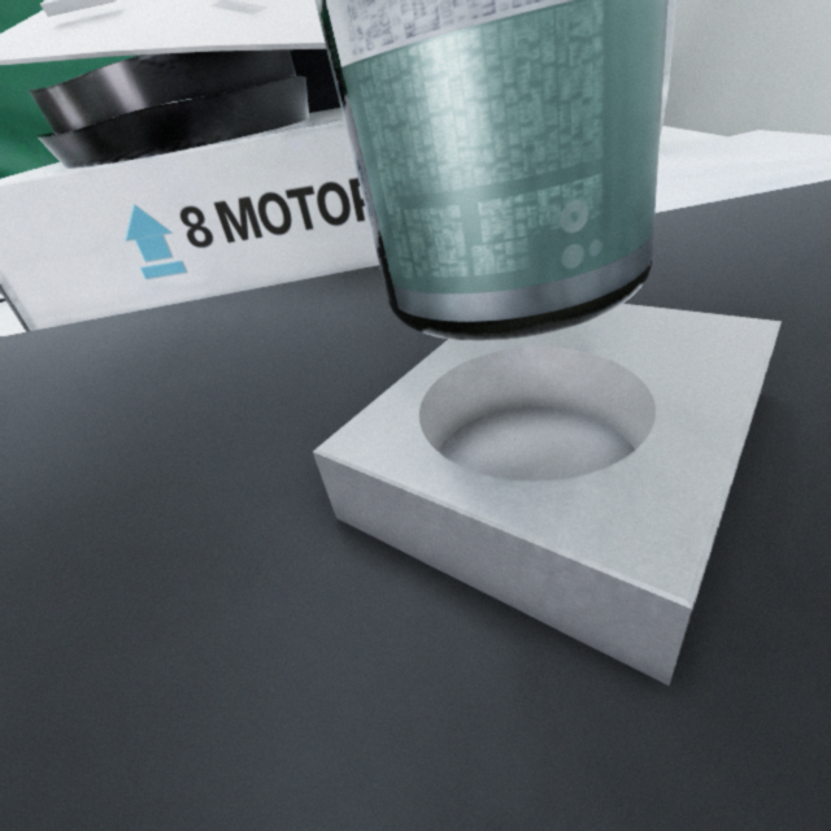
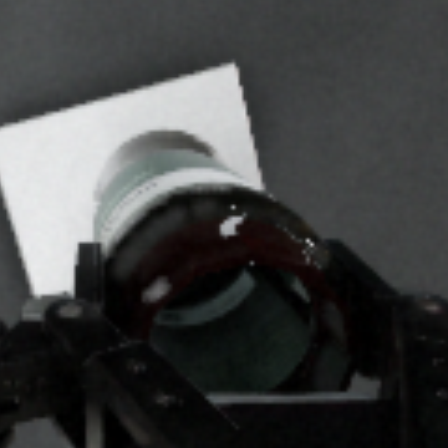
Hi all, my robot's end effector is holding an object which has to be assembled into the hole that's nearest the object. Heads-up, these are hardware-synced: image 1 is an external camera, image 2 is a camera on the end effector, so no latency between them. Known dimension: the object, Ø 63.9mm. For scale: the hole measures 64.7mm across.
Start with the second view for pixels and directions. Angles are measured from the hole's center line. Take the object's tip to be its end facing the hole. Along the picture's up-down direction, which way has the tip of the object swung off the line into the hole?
Upward
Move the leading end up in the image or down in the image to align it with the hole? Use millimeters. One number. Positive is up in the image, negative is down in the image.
+5.5
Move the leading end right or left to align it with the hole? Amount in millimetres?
0.8 mm right
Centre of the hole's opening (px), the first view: [530, 402]
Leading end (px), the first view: [513, 290]
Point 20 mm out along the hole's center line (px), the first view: [529, 339]
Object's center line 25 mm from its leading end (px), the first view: [503, 186]
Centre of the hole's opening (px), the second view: [164, 199]
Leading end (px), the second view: [171, 225]
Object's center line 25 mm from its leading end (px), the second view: [180, 243]
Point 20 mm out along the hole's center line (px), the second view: [169, 207]
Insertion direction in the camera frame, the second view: [0.00, -0.17, 0.98]
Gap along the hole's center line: 32.2 mm
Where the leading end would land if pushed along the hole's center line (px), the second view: [162, 211]
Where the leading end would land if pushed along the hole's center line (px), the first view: [517, 394]
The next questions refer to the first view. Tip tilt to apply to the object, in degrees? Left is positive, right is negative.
+3°
